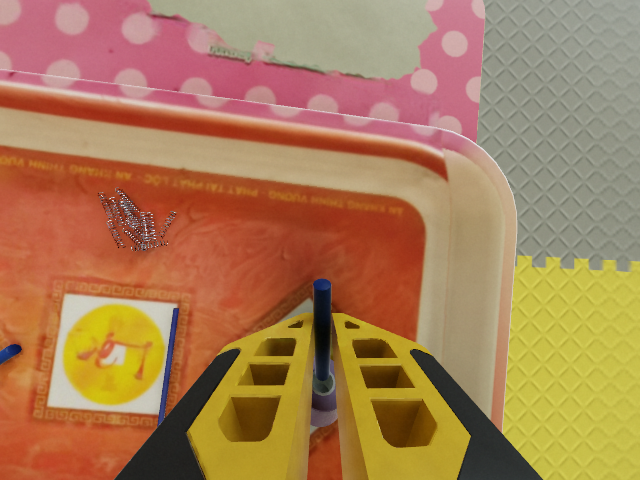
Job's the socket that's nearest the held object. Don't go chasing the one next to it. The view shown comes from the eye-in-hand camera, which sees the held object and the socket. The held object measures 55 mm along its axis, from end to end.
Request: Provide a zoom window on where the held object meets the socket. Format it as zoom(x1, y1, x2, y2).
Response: zoom(260, 320, 360, 420)
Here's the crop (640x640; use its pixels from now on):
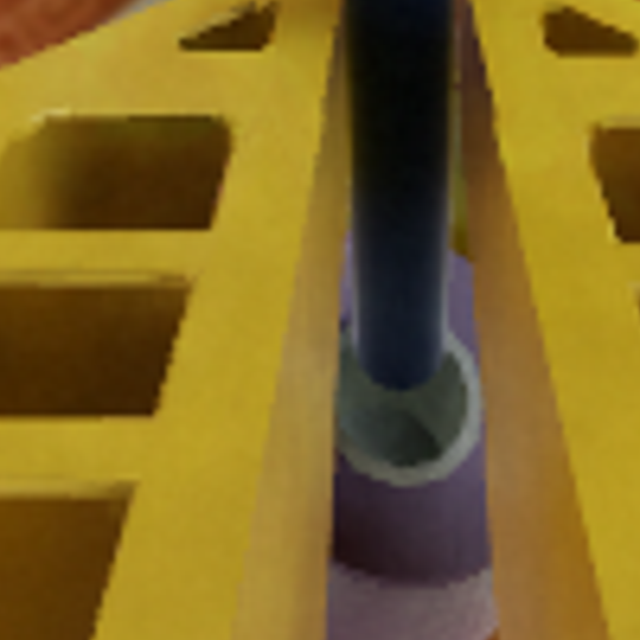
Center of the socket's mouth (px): (400, 392)
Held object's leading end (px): (400, 345)
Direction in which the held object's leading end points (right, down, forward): [0.01, 0.88, 0.48]
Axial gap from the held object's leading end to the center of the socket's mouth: 1.6 mm
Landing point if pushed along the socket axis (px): (397, 358)
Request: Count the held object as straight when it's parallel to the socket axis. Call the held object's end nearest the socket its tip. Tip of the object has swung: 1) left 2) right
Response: 2
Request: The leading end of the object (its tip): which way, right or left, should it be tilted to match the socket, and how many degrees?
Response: Left, 7°
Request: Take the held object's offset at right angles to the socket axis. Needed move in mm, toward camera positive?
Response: 2.3 mm
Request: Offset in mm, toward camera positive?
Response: -2.3 mm
